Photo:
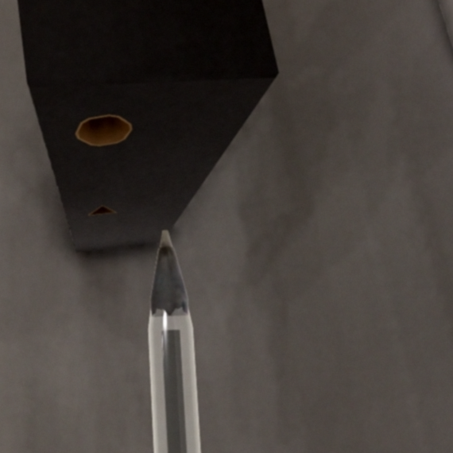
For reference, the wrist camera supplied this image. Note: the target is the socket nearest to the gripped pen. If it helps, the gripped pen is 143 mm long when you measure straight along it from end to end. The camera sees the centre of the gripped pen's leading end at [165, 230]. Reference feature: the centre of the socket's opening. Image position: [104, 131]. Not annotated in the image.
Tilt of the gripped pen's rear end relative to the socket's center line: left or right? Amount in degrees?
left, 6 degrees
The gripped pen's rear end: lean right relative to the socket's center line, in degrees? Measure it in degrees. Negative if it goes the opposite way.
-6
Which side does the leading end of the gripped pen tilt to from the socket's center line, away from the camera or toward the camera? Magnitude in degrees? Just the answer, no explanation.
toward, 1 degree
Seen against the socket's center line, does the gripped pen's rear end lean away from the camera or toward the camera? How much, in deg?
away, 1 degree
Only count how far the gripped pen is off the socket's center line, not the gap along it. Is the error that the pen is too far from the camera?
Yes
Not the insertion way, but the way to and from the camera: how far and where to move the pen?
2.7 mm closer to the camera
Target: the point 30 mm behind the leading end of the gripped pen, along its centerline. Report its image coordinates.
[174, 406]
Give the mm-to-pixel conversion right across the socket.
5.6
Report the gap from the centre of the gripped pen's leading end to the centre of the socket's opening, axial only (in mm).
18.9 mm
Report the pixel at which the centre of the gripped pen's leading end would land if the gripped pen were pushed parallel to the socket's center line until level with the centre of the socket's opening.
[148, 132]
